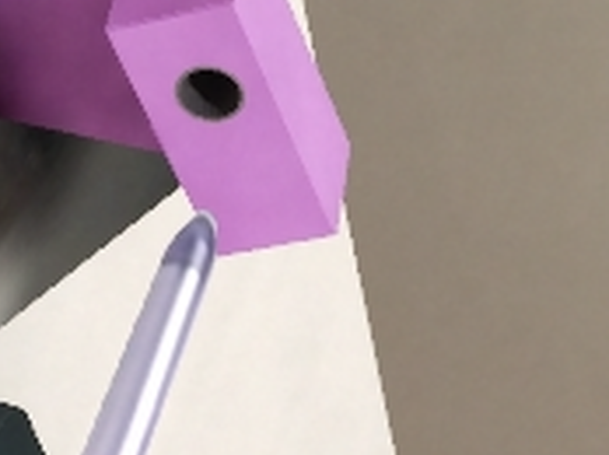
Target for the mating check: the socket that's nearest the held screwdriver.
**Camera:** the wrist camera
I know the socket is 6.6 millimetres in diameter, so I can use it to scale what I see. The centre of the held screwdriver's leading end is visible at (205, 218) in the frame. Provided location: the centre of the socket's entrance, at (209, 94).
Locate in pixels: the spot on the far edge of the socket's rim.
(204, 117)
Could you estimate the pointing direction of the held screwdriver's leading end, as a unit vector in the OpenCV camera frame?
[0.17, -0.52, 0.83]
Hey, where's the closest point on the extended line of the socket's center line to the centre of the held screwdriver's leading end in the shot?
(193, 167)
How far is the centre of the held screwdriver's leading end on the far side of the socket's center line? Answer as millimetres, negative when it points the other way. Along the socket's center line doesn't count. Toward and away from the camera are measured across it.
7
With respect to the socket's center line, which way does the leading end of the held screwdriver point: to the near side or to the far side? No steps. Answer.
Far side
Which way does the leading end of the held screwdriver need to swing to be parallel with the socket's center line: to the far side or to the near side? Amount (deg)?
9 deg to the near side
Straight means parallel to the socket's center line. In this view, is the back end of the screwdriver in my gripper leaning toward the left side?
Yes
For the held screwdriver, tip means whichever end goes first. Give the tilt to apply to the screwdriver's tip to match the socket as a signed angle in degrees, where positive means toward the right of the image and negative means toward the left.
-6°
